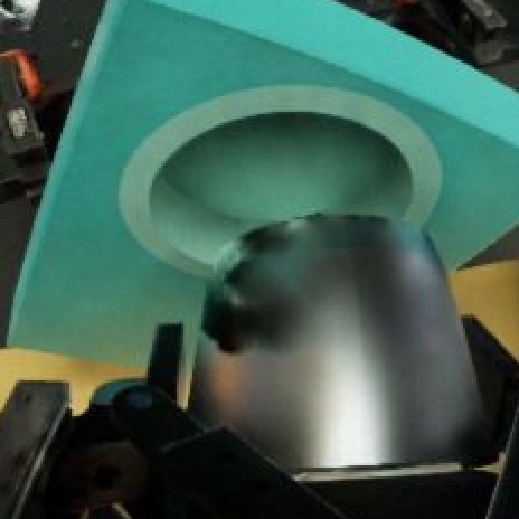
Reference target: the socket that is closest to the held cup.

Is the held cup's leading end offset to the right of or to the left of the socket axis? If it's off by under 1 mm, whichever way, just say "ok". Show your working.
Leading end at [324, 252], socket at [282, 206]
Gap along the axis ≈ 7.4 mm
Pushed straight in, it lands at [321, 229]
Its miss has a component of 35.8 px right
Scale that way ≈ 3.83 px/mm
Offset = 35.8 / 3.83 = 9.3 mm
Answer: Right
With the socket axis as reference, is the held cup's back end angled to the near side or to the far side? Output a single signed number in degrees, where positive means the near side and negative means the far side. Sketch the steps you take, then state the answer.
If it were straight, the held cup would be seen about 59° from end-on
It's seen about 72° from end-on
Its back end leans 72 - 59 = 13° to the far side, so its leading end points to the near side
Answer: -13
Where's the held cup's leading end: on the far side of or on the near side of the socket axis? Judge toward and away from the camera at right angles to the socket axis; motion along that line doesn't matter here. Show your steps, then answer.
Leading end at [324, 252], socket at [282, 206]
Gap along the axis ≈ 7.4 mm
Pushed straight in, it lands at [321, 229]
Its miss has a component of 26.6 px to the far side
Scale that way ≈ 2.2 px/mm
Offset = 26.6 / 2.2 = 12.1 mm
Answer: Far side
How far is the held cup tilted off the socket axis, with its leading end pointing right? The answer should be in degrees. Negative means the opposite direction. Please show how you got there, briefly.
Leading end at [324, 252]
50 mm back along its center line: [334, 448]
If it were straight, that would be at [343, 442]
The difference has a component of 7.6 px left
At about 4.22 px/mm, that's 7.6 / 4.22 = 1.8 mm
Its back end leans asin(1.8 / 50) = 2° that way, so its leading end points right
Answer: +2
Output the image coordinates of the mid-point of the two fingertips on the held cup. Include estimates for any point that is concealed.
[315, 337]
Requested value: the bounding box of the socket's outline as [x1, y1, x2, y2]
[149, 111, 413, 273]
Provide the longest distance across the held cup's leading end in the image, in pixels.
216 px
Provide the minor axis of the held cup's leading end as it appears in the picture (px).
69 px
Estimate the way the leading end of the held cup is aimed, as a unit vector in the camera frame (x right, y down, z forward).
[0.00, -0.96, 0.28]
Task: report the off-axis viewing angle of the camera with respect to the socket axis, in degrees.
54°
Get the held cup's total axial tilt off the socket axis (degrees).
13°
